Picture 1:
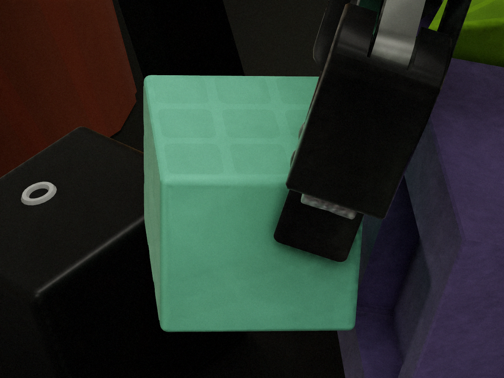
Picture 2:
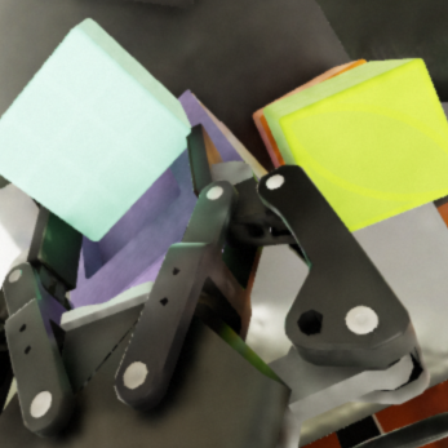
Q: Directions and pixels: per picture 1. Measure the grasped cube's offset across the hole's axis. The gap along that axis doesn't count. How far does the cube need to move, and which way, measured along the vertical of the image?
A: 26.5 mm toward the bottom
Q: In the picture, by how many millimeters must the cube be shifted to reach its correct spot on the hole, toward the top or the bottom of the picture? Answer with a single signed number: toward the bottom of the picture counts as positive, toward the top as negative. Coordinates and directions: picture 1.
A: +26.5 mm
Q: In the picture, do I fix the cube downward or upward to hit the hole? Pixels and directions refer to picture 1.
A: Fix it downward in the picture.
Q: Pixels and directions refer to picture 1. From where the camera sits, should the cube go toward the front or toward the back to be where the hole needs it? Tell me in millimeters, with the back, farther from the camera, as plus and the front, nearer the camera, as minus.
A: -12.2 mm
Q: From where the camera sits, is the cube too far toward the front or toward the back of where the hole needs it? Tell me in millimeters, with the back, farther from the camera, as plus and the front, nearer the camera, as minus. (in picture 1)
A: +12.2 mm
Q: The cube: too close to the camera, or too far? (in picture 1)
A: Too far
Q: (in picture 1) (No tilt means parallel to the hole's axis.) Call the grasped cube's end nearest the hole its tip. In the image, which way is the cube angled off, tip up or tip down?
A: Tip up
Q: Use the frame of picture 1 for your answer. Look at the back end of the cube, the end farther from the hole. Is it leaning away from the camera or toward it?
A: Away
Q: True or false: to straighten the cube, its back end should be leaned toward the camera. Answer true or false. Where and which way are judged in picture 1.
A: true
